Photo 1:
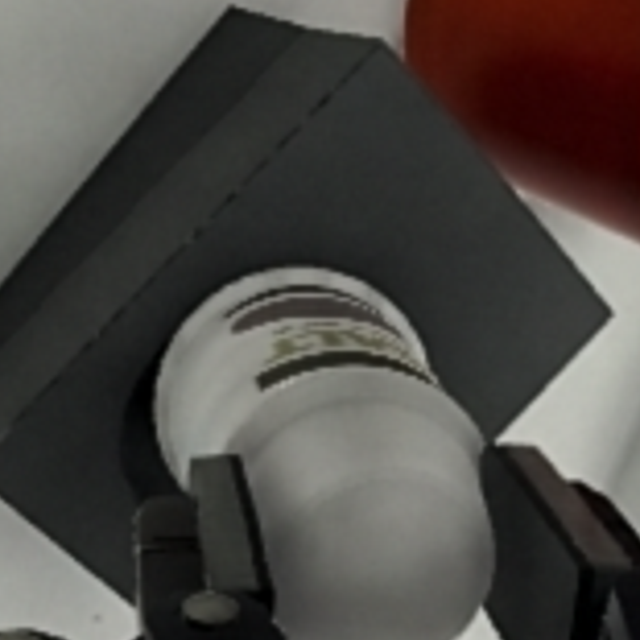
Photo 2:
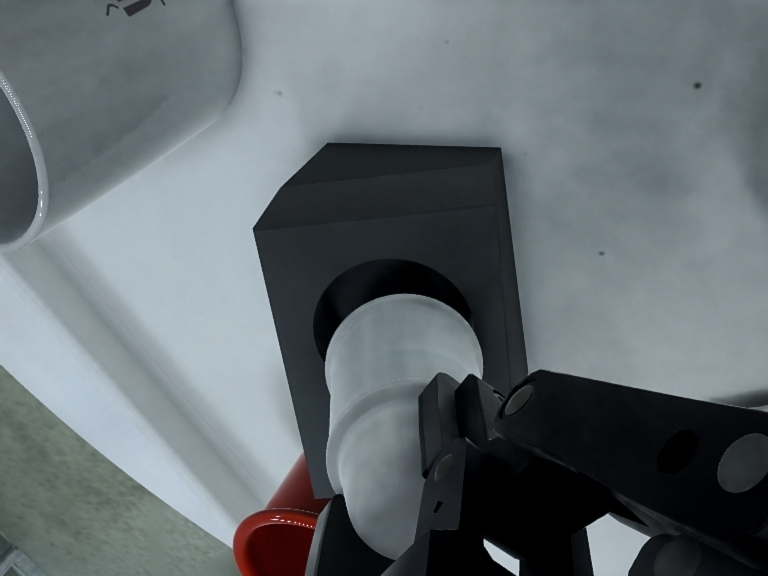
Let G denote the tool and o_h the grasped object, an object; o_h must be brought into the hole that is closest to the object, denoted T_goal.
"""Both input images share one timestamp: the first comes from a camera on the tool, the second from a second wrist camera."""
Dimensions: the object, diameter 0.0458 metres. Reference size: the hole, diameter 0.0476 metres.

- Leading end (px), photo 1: x=293, y=403
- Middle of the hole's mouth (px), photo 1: x=258, y=437
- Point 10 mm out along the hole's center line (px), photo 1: x=275, y=458
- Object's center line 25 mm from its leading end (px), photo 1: x=320, y=454
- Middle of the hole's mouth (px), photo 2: x=392, y=332
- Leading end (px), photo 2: x=403, y=366
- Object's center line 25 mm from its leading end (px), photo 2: x=407, y=408
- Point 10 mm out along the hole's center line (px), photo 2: x=390, y=349
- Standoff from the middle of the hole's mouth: 6 mm
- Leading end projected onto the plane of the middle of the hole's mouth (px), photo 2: x=405, y=356
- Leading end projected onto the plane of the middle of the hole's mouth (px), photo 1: x=283, y=392
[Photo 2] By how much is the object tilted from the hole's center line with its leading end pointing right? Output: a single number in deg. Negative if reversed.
-5
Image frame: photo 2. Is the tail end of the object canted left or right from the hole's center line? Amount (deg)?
5° right
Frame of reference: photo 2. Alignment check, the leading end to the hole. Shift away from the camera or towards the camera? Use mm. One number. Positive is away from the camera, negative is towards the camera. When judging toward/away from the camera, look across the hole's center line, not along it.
-8
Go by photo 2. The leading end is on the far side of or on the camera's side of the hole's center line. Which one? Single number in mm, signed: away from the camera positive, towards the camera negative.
8
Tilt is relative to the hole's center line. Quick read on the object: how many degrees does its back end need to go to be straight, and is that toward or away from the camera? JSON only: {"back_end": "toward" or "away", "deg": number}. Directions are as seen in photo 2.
{"back_end": "away", "deg": 7}
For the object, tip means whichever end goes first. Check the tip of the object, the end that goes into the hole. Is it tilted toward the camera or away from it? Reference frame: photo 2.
Away from it
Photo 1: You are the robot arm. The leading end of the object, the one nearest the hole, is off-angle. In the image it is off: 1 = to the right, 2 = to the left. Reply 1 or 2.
1
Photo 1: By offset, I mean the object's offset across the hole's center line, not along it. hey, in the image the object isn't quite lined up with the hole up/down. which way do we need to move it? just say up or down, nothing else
down
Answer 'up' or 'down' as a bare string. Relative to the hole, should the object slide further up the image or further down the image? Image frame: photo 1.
down
